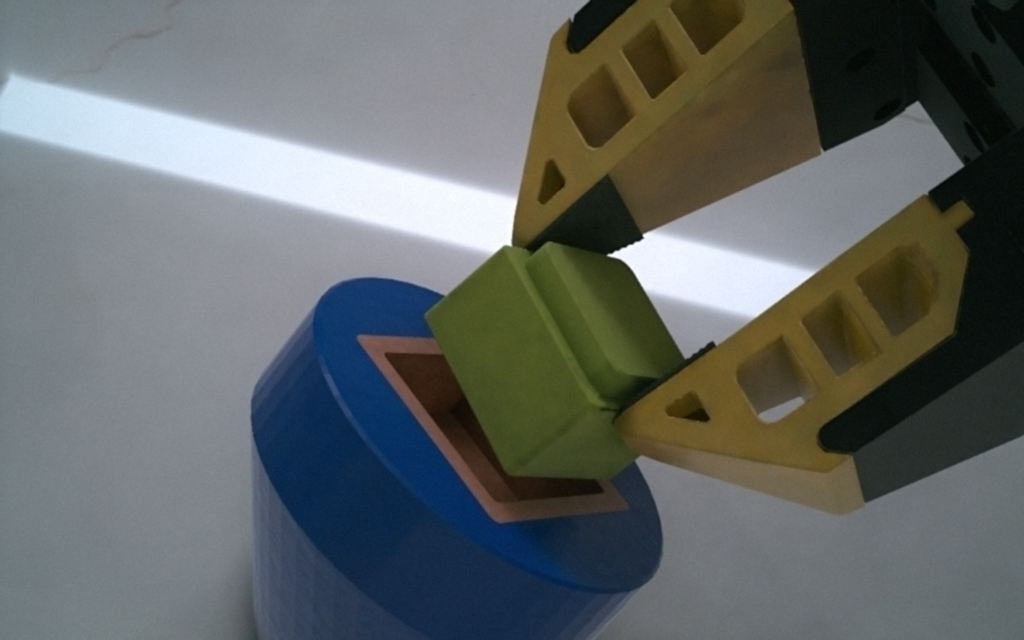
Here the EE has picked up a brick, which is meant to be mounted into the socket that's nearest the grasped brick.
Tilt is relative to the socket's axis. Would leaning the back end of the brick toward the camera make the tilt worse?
Yes
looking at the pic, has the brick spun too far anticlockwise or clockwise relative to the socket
clockwise
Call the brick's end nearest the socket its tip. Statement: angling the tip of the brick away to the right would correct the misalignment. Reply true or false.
true
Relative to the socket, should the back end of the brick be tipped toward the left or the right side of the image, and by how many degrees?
Toward the left side, 9 degrees
